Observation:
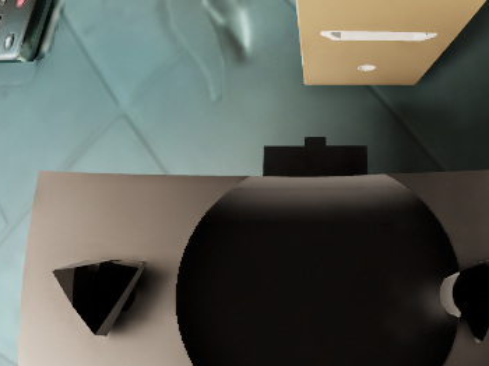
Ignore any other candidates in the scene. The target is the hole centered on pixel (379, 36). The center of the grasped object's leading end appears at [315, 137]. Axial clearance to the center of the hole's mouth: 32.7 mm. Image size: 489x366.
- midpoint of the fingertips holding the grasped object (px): [314, 331]
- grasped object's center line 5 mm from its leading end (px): [315, 154]
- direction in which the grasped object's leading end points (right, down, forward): [0.01, -0.94, 0.34]
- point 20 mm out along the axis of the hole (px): [382, 97]
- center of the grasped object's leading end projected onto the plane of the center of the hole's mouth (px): [314, 30]
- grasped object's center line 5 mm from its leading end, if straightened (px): [315, 155]
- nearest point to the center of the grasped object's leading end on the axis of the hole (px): [383, 139]
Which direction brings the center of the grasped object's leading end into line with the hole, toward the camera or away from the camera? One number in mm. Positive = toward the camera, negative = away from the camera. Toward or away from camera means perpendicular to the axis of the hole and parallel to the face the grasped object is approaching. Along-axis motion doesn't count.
-6.0
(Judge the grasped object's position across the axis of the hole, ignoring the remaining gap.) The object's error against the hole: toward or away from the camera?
Toward
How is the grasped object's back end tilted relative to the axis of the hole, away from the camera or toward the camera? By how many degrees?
9.8° toward
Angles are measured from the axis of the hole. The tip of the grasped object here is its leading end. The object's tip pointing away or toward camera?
away
